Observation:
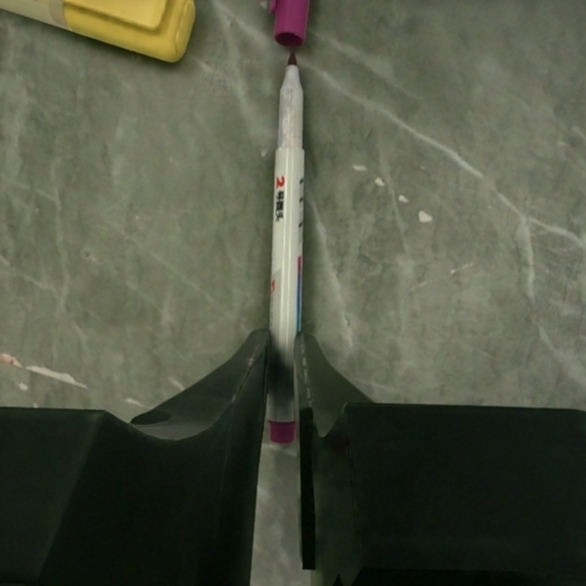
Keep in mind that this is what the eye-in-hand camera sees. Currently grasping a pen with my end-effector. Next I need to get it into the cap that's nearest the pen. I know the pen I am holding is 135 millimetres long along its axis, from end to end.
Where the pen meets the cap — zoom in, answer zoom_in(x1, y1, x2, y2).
zoom_in(260, 30, 390, 160)
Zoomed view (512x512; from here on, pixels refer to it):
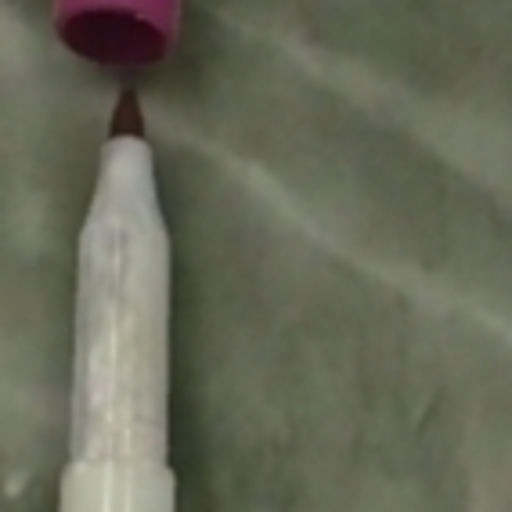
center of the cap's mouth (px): [114, 38]
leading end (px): [128, 89]
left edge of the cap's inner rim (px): [61, 30]
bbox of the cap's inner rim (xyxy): [61, 9, 165, 64]
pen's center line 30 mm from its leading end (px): [119, 419]
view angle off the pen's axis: 58.9°
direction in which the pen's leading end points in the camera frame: [0.03, -1.00, 0.03]
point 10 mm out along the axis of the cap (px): [101, 154]
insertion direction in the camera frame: [0.11, -0.99, -0.08]
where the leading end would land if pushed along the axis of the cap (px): [132, 49]
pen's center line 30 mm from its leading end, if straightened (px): [91, 430]
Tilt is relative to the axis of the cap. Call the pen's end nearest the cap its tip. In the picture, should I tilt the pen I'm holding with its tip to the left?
No
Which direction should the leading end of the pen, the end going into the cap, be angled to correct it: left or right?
right
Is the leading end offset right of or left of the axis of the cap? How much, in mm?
right, 2 mm
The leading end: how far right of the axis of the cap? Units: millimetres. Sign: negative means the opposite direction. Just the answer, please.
2
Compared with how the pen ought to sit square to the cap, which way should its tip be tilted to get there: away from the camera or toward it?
Toward it
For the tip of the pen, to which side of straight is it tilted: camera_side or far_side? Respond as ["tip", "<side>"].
["tip", "far_side"]
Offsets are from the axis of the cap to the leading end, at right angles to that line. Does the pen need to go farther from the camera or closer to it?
Closer to the camera, by 2 mm.
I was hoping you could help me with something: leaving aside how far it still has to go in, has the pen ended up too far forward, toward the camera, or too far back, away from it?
back
